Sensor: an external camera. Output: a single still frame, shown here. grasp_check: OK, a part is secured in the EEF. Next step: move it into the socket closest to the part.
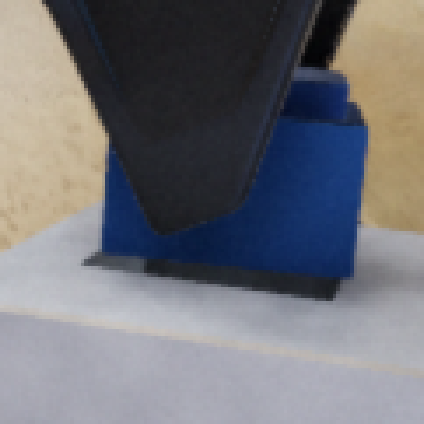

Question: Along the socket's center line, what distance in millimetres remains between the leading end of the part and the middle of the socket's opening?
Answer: 2.3 mm
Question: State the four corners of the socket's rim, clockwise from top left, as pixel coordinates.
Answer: (78, 264), (148, 217), (354, 245), (333, 302)
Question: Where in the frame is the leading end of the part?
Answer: (234, 238)
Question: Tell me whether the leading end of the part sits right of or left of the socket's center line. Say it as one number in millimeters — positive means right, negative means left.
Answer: 0.6
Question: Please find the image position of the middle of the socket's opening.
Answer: (228, 254)
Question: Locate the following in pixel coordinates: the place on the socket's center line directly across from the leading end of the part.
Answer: (230, 238)
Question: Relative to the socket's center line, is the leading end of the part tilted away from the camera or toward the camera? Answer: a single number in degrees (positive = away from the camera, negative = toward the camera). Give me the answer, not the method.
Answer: 0
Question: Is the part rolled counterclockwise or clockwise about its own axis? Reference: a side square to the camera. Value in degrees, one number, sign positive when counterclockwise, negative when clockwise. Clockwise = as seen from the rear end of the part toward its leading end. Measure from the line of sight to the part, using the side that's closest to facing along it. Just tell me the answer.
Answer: -3
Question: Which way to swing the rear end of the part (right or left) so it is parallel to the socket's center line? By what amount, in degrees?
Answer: 0 degrees
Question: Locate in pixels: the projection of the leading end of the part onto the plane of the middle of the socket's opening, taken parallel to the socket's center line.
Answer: (232, 254)
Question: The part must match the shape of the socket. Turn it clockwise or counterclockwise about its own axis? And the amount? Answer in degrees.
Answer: clockwise, 7 degrees
